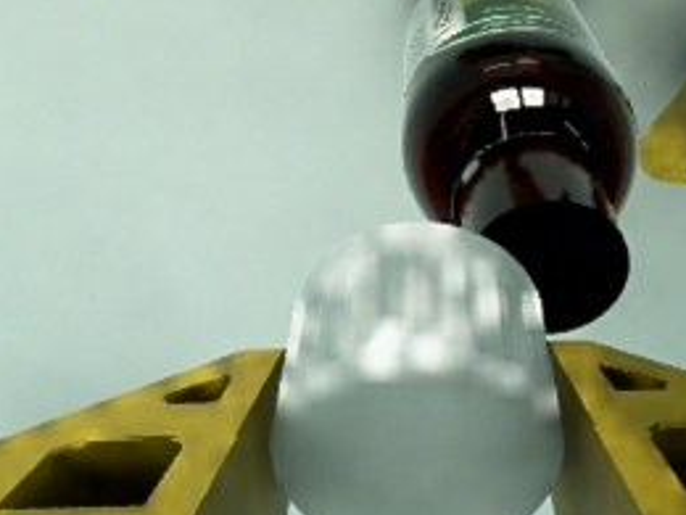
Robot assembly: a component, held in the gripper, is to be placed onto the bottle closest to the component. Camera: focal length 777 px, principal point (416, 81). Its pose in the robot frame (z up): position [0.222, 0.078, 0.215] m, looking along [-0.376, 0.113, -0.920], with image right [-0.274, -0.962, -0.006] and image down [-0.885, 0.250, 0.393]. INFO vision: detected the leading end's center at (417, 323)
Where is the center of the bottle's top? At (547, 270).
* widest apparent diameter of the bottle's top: 165 px
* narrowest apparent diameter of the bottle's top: 133 px
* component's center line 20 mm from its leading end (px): (416, 467)
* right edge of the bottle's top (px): (631, 261)
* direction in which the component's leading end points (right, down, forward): [0.01, -0.42, 0.91]
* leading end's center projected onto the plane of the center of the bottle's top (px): (418, 209)
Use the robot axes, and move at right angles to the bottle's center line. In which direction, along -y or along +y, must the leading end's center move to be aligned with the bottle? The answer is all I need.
-y
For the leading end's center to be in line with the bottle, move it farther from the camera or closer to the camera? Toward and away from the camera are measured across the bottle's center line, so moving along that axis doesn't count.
farther
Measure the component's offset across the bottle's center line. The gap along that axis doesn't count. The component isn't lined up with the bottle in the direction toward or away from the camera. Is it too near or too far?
Too near
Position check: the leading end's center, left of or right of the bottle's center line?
left
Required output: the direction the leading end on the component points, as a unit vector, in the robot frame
[0.03, -0.01, -1.00]
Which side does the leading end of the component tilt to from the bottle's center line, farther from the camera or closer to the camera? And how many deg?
closer, 1.6°
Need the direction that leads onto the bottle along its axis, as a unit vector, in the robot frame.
[0.00, 0.00, -1.00]
